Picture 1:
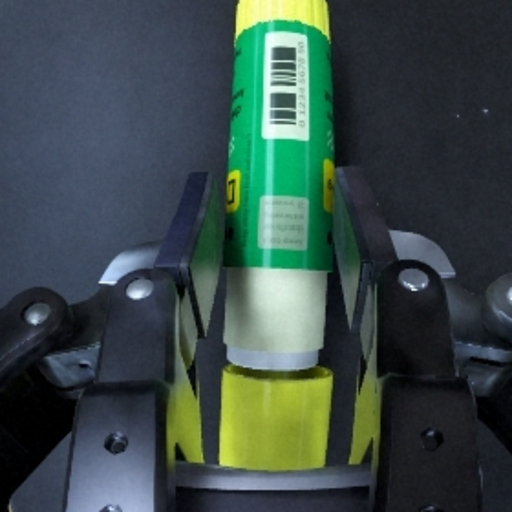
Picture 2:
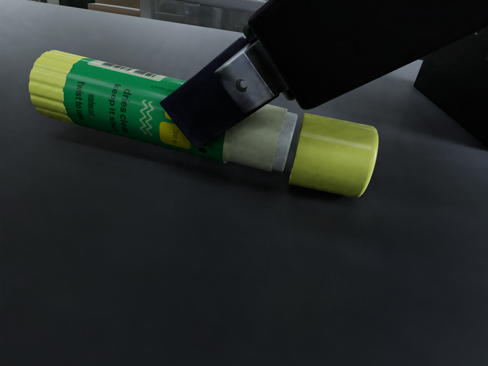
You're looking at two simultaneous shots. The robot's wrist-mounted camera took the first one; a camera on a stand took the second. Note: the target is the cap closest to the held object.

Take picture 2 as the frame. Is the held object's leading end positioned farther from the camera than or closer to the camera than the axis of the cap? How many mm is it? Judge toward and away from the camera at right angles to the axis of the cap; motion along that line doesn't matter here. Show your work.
Picture 2: leading end at (290, 143), cap at (296, 148)
Picture 1: leading end at (272, 361), cap at (277, 370)
Let g be the gap along the axis, d the offset away from picture 2's camera, and s the offset downward in picture 2
s ≈ -1.7 mm
In picture 2 it looks 2.8 mm out along the axis: 1.0 g + 0.02 d = 2.8
In picture 1 it looks -1.7 mm across the axis (right is positive): 0.93 d - 0.37 s = -1.7
Solving: g = 2.9 mm, d = -2.5 mm
Answer: closer, 2.5 mm
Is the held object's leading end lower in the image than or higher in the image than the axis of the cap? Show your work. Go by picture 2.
Leading end at (290, 143), cap at (296, 148)
Gap along the axis ≈ 2.8 mm
Pushed straight in, it lands at (297, 145)
Its miss has a component of 4.0 px up in the image
Scale that way ≈ 2.39 px/mm
Offset = 4.0 / 2.39 = 1.7 mm
Answer: higher
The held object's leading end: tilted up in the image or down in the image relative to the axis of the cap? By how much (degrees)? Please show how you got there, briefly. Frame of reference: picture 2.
Leading end at (290, 143)
50 mm back along its center line: (178, 115)
If it were straight, that would be at (177, 121)
The difference has a component of 5.4 px up in the image
At about 2.32 px/mm, that's 5.4 / 2.32 = 2.3 mm
Its rear end leans asin(2.3 / 50) = 3° that way, so its leading end points down in the image
Answer: down, 3 degrees
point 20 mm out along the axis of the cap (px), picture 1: (281, 299)
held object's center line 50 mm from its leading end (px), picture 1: (280, 180)
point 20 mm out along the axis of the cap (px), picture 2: (250, 139)
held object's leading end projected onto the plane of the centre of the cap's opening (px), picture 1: (271, 371)
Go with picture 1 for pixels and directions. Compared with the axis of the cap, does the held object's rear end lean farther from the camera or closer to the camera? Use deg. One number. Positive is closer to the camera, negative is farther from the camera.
3
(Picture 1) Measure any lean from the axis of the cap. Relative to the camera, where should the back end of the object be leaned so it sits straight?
Away from the camera
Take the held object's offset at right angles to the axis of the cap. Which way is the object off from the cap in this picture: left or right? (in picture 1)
left
